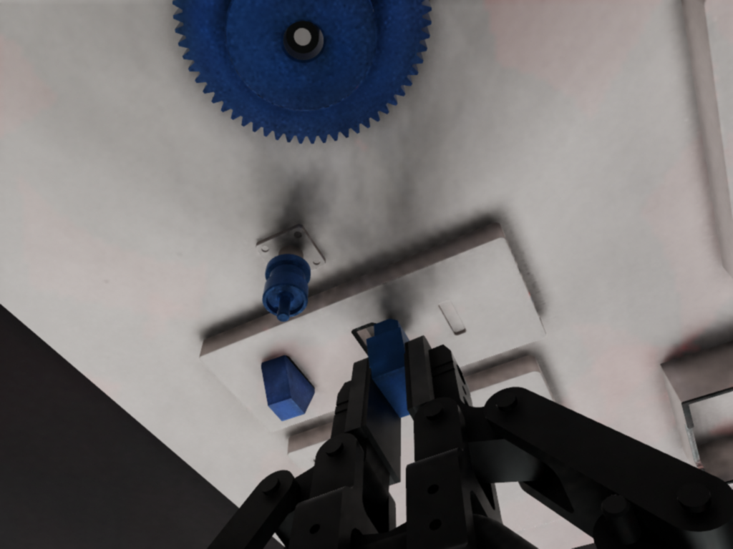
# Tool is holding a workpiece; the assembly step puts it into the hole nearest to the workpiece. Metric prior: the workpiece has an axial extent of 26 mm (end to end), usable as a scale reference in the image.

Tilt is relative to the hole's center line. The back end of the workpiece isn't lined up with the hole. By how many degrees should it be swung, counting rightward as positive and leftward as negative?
-2°
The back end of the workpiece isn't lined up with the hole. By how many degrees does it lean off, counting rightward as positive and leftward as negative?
+2°
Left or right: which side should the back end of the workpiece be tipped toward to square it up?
Left
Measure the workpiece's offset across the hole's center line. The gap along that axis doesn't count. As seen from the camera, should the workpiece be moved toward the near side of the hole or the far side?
far
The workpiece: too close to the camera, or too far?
Too close
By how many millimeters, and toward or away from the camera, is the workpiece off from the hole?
7.8 mm toward the camera.
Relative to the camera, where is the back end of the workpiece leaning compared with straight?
Toward the camera
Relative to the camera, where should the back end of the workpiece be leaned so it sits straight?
Away from the camera
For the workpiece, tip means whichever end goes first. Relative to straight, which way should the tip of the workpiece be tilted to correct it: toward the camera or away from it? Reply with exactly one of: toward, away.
toward
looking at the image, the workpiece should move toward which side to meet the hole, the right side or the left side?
the left side
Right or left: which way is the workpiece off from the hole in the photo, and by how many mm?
Right, 5.4 mm
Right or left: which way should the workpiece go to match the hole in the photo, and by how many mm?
Left, 5.4 mm
